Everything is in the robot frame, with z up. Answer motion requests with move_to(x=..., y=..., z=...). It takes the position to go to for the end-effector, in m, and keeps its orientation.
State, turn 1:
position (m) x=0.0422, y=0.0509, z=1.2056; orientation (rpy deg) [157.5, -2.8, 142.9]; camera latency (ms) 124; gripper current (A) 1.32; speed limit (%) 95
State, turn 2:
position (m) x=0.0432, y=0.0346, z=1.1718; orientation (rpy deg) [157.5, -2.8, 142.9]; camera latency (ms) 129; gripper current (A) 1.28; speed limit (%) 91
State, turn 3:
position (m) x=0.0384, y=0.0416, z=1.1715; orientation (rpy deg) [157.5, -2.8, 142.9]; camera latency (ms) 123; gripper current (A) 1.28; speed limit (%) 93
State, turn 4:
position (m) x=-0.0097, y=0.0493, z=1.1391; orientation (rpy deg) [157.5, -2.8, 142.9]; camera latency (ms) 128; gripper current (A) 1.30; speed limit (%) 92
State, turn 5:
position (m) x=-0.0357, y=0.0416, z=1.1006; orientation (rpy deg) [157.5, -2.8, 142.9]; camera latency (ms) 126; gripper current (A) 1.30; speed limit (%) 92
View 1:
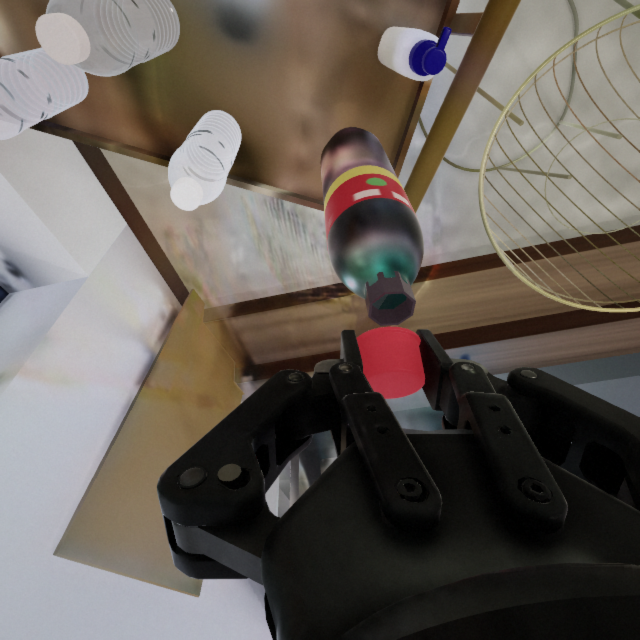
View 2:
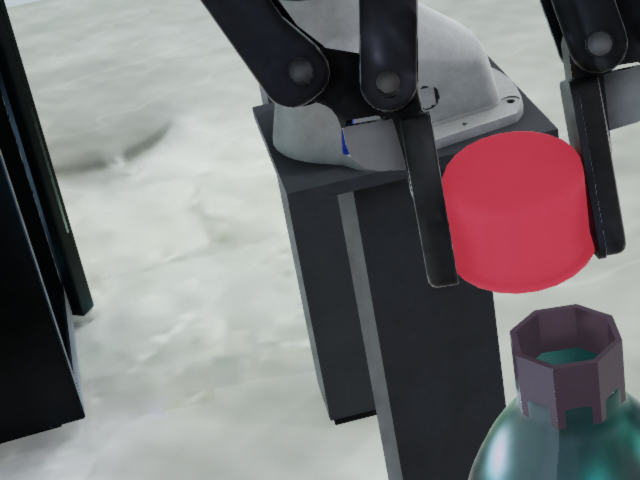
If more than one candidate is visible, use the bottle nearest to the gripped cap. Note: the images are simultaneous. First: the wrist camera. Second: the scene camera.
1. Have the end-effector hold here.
move_to(x=-0.0357, y=0.0416, z=1.1006)

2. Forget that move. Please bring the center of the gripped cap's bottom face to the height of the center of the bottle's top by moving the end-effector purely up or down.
move_to(x=-0.0357, y=0.0416, z=1.0750)

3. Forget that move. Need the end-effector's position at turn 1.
x=0.0422, y=0.0509, z=1.2056
